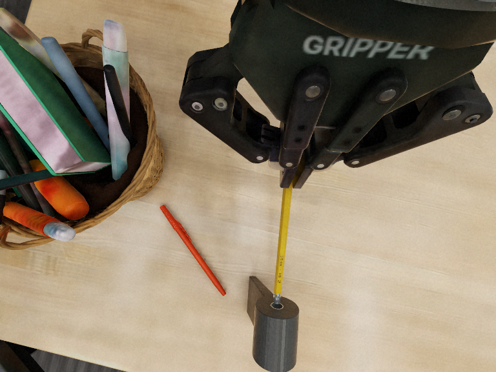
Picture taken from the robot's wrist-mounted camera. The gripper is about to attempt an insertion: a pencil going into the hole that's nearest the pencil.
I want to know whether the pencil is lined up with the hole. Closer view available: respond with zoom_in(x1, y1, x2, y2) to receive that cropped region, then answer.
zoom_in(230, 270, 330, 370)
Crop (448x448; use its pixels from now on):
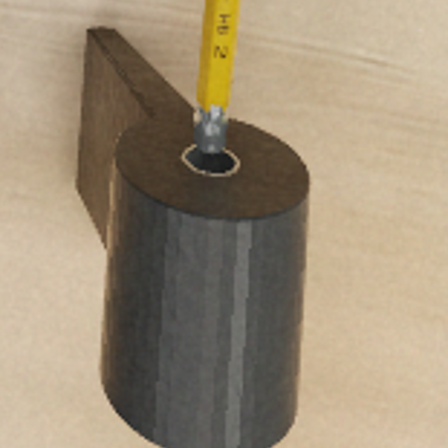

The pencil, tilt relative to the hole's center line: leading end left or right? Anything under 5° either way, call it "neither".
neither

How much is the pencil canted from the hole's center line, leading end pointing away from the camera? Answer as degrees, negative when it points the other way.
21

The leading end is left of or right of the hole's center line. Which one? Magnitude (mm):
Left, 0.5 mm
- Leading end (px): [209, 139]
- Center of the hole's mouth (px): [210, 159]
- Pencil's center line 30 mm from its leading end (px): [219, 37]
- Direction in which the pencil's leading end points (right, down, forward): [-0.03, 0.95, 0.32]
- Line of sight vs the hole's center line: 63°
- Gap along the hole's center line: 4.7 mm
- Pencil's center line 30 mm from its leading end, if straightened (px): [217, 9]
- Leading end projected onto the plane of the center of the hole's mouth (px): [208, 160]
